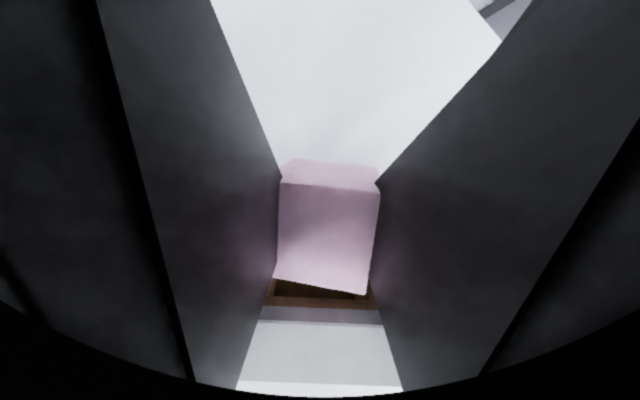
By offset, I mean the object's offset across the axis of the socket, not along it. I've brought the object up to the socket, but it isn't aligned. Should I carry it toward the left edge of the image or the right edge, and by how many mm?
The left edge, 1 mm
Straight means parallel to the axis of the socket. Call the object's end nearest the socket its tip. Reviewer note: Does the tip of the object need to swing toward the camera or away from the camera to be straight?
The tip needs to swing 2° away from the camera.
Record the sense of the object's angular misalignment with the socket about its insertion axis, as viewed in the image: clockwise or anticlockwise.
clockwise
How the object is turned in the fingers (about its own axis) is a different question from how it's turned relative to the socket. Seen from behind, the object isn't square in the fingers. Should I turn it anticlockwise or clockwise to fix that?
anticlockwise
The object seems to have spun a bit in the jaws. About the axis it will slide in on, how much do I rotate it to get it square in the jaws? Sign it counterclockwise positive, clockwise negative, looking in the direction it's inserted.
11°
